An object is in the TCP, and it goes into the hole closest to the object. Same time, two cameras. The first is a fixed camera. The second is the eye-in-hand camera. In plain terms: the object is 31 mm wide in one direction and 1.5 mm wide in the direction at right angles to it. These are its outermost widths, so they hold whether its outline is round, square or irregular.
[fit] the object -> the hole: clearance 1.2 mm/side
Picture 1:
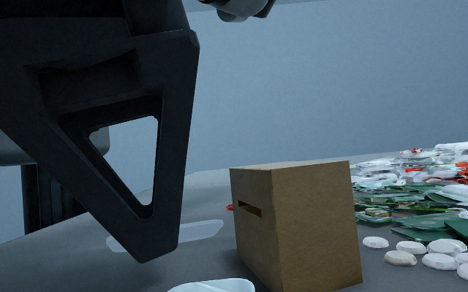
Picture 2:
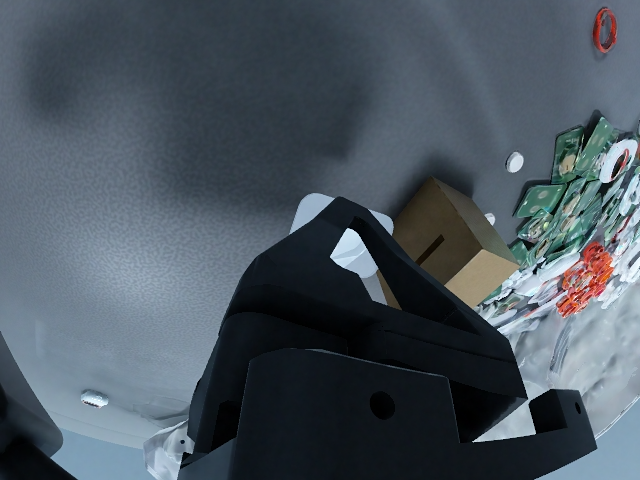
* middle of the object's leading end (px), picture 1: (219, 228)
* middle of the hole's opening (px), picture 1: (248, 207)
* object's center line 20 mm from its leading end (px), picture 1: (176, 235)
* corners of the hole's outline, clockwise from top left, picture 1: (237, 199), (260, 209), (261, 218), (238, 206)
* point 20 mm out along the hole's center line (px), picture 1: (209, 214)
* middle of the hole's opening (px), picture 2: (420, 260)
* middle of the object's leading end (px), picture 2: (384, 249)
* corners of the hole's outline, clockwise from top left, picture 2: (441, 233), (444, 239), (400, 284), (398, 278)
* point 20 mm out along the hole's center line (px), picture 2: (389, 251)
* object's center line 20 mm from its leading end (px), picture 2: (349, 240)
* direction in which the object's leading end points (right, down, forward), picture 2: [0.88, 0.21, 0.43]
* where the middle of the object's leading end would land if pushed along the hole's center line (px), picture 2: (410, 257)
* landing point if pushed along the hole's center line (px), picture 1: (252, 222)

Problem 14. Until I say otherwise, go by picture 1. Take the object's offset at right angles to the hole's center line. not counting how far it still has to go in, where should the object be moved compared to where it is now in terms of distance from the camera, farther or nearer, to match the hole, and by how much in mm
farther, 3.1 mm

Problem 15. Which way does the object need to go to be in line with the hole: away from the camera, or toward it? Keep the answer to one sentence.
It needs to go away from the camera.

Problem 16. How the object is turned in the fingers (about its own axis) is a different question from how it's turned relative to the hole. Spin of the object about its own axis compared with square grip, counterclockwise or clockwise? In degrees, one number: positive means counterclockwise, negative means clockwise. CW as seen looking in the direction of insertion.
27

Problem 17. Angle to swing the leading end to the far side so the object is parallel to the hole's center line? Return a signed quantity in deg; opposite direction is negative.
-1

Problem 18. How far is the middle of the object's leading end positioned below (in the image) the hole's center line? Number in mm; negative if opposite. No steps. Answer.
7.2

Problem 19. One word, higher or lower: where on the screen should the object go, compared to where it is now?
higher

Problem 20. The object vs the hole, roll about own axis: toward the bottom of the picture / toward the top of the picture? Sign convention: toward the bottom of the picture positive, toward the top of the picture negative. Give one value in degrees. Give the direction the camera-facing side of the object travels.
-26
